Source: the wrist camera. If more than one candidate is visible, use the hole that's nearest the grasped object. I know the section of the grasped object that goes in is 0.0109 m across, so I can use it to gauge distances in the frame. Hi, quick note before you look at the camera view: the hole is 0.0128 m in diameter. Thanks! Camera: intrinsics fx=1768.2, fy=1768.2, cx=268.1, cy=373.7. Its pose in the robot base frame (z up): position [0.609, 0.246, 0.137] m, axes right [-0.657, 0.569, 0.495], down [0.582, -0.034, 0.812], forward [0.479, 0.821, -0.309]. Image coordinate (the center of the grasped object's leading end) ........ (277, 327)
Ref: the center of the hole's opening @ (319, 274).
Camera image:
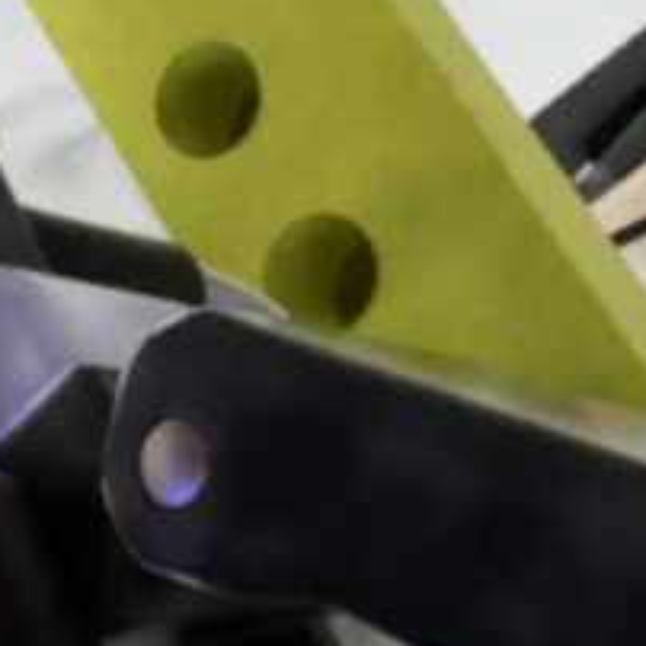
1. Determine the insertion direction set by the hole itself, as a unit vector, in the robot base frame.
[0.17, 0.99, 0.00]
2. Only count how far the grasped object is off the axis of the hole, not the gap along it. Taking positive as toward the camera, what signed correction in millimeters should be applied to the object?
+2.3 mm
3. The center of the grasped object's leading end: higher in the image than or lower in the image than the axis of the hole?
lower
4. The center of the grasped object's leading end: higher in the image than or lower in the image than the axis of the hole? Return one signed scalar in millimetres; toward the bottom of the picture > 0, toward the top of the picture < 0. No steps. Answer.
6.2
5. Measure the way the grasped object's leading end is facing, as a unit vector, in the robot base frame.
[0.02, 0.99, 0.16]
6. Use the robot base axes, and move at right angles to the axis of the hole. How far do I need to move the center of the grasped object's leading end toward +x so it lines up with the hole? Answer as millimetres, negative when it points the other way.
-6.0
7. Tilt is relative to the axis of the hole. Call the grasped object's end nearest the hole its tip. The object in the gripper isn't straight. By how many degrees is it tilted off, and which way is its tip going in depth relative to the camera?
12°, tip toward the camera
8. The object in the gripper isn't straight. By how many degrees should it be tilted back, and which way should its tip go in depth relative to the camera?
12°, tip away from the camera
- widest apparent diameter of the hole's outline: 127 px
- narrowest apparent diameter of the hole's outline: 113 px
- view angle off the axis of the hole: 26°
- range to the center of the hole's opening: 18.0 cm
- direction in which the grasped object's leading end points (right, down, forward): [0.62, 0.11, 0.77]
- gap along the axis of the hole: 2.0 mm
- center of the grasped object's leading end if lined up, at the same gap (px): (311, 272)
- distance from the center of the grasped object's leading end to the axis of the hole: 6.6 mm
